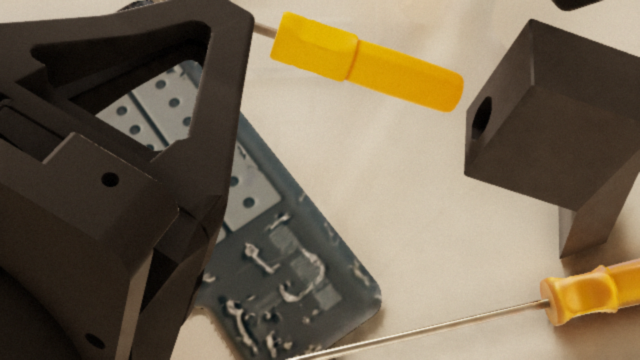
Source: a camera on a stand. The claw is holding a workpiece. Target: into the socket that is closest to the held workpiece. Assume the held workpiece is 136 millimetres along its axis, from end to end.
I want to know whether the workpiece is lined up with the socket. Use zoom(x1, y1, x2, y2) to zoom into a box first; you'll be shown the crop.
zoom(340, 0, 560, 220)
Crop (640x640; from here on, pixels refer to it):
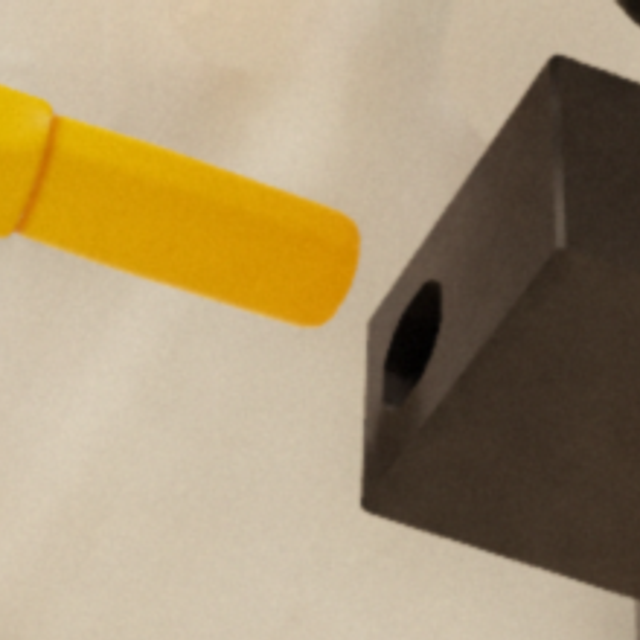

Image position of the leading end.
(344, 277)

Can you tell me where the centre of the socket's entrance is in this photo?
(411, 345)

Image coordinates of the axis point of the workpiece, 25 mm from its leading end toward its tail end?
(89, 193)

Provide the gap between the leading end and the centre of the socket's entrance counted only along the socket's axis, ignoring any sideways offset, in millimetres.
7.4 mm

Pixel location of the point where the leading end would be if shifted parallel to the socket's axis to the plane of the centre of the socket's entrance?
(417, 302)

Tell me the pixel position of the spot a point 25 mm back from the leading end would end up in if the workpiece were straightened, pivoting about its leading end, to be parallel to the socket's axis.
(91, 192)

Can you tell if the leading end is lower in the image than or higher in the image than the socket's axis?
Higher

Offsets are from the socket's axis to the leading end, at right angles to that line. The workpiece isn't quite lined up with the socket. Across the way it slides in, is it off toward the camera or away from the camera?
away

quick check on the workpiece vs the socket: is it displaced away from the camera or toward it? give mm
away from the camera, 2.7 mm

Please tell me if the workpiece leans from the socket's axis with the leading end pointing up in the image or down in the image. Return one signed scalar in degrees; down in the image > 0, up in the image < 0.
0

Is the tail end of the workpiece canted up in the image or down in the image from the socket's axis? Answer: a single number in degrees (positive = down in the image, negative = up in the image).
0

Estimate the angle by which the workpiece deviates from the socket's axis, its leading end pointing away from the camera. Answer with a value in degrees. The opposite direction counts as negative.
-2
